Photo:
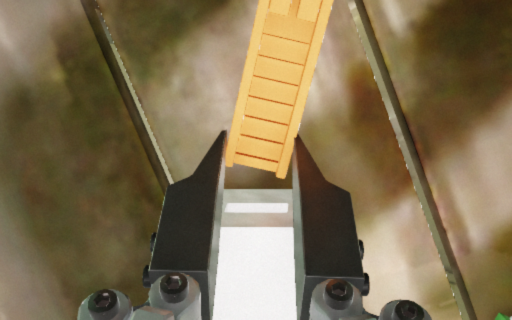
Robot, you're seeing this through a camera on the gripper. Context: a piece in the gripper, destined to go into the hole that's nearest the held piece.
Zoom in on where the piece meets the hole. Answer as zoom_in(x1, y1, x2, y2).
zoom_in(80, 0, 370, 290)
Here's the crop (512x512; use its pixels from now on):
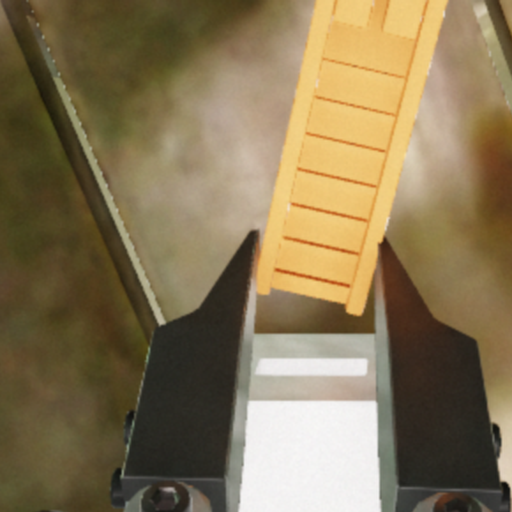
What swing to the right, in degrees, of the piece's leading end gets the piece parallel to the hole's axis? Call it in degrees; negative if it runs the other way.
15
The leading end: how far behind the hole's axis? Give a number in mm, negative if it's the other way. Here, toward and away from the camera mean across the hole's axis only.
-2.1
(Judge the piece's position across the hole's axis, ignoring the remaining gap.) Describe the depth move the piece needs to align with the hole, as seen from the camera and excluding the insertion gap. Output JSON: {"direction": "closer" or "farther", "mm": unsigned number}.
{"direction": "farther", "mm": 2.1}
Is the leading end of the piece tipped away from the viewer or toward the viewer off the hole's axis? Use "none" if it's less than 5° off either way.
none
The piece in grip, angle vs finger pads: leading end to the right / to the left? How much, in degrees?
left, 11°
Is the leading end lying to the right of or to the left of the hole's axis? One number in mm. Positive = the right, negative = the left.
-0.1
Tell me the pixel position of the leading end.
[307, 298]
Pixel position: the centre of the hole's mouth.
[311, 366]
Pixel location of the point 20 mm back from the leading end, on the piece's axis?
[334, 188]
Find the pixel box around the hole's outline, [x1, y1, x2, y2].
[254, 358, 368, 375]
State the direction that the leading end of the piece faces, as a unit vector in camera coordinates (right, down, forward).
[-0.22, 0.89, 0.40]
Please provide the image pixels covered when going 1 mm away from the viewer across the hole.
2.4
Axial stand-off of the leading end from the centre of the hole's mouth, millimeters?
13.9 mm
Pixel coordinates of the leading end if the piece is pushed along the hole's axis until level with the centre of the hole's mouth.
[311, 372]
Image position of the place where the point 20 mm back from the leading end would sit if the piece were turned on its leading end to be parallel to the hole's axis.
[301, 184]
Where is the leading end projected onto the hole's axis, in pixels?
[307, 293]
